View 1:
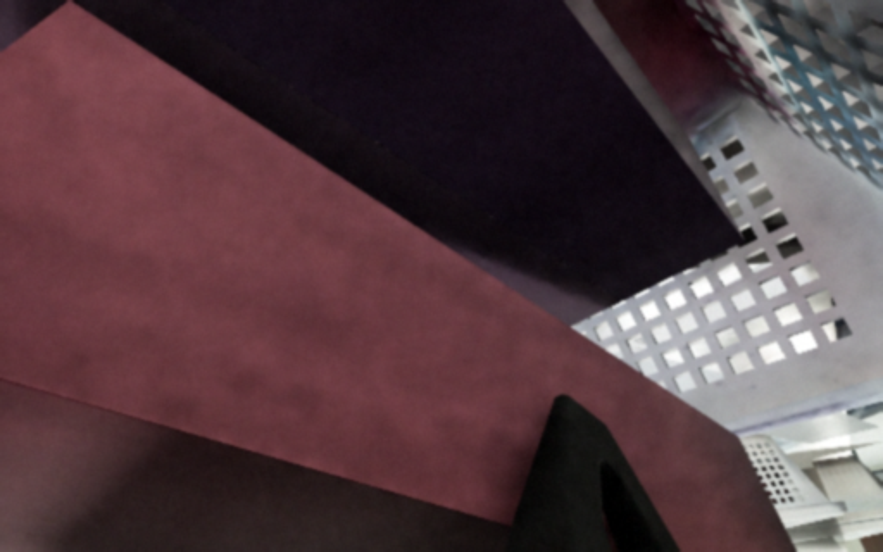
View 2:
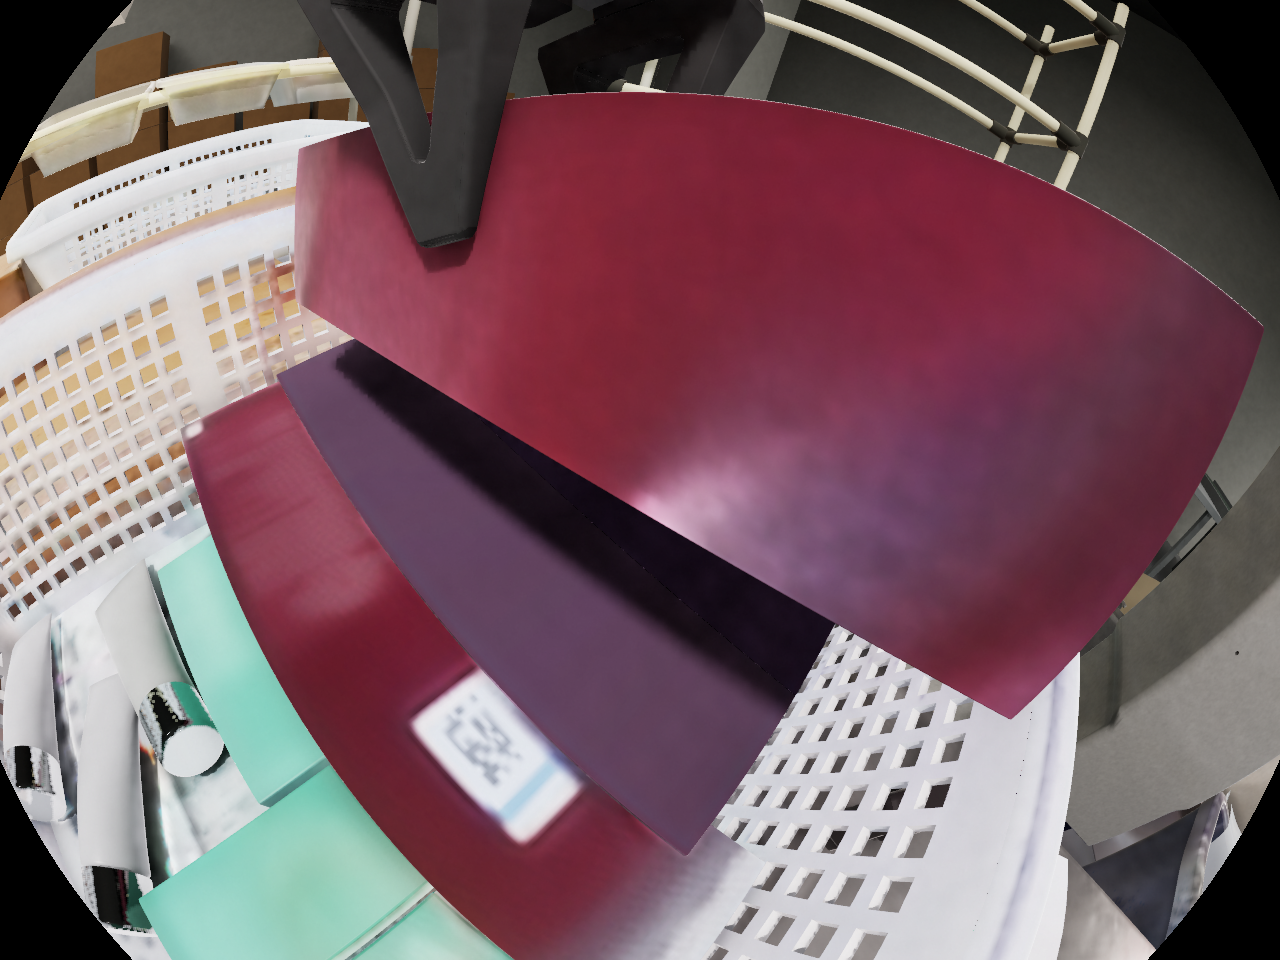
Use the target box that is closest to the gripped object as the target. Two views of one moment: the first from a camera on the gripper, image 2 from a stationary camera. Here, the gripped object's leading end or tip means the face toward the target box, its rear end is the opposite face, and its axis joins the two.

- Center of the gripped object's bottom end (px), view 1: (479, 365)
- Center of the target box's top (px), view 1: (398, 237)
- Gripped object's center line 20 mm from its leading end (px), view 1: (489, 432)
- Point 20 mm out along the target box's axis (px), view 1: (402, 289)
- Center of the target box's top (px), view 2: (460, 499)
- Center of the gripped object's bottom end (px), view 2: (543, 366)
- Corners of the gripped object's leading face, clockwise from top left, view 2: (291, 299), (416, 277), (1000, 533), (1008, 720)
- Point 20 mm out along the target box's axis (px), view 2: (459, 449)
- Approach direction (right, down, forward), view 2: [-0.24, 0.69, 0.68]
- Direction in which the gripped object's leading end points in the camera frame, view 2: [-0.19, 0.82, 0.54]
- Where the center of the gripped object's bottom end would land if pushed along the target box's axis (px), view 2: (525, 501)
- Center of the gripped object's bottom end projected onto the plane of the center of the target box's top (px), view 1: (457, 229)

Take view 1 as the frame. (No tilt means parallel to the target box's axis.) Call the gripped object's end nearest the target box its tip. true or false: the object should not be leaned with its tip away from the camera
true

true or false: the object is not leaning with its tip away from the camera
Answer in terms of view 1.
false

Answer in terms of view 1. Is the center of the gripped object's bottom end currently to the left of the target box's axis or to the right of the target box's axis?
Right

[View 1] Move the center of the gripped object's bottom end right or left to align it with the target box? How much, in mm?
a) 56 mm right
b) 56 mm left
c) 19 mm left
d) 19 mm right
c

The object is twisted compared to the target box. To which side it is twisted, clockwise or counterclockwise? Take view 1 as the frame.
Counterclockwise

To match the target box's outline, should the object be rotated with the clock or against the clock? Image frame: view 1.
with

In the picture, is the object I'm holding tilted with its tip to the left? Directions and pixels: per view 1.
No

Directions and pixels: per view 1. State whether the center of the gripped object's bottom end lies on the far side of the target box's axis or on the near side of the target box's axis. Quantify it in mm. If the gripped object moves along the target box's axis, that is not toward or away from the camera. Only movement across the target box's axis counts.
1 mm to the near side

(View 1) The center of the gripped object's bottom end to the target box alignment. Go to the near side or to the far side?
Far side
